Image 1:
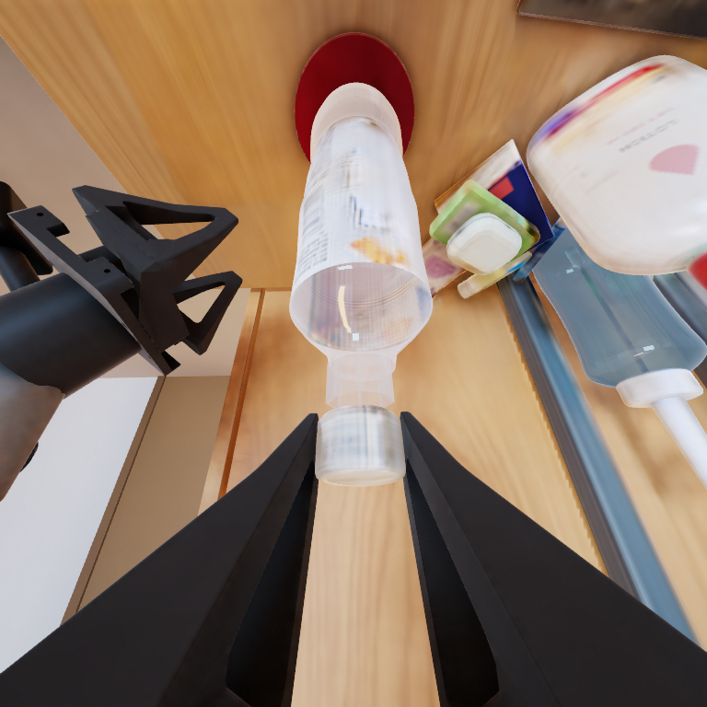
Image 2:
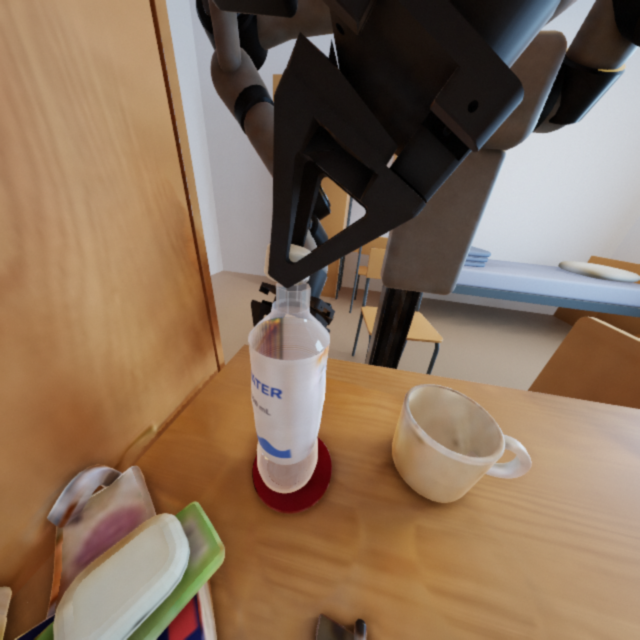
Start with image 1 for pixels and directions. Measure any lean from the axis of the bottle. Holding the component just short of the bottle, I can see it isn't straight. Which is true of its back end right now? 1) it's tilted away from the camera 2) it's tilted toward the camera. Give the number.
2

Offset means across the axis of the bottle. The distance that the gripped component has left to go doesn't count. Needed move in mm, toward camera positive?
4.8 mm

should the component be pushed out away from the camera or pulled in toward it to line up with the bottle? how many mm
pulled in toward the camera, 4.8 mm
